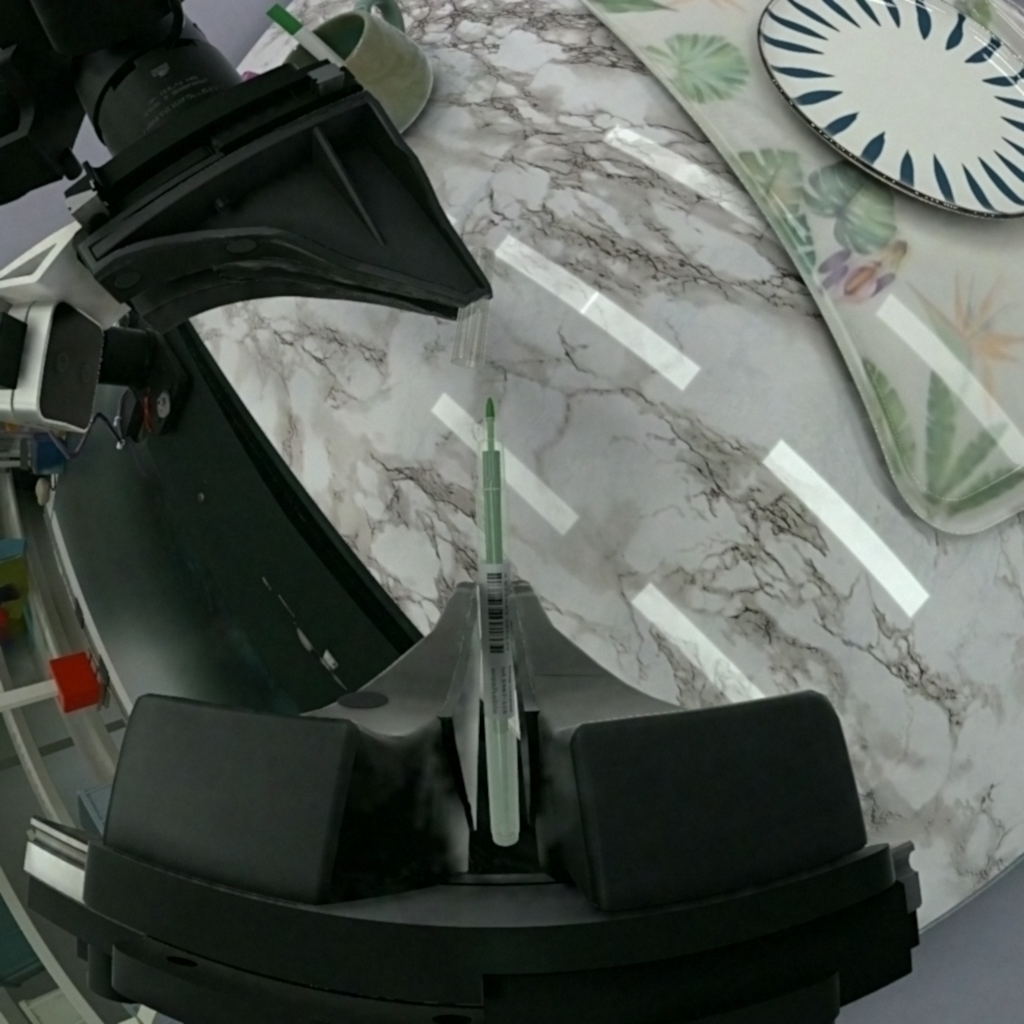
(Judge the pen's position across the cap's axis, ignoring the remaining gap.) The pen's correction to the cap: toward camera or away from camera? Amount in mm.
Away from camera, 10.0 mm.

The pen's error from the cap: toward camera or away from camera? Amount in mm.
Toward camera, 10.0 mm.

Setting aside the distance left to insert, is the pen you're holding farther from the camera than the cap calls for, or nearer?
Nearer

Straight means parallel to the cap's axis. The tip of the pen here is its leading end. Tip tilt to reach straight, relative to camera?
3° away from the camera.

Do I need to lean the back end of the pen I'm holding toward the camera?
Yes.

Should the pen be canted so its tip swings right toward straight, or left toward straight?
Right

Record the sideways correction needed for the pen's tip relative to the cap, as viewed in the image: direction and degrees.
Right, 8°

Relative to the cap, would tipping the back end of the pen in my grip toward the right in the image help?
No

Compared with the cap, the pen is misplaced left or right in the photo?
Right

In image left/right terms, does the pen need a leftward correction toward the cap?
Yes
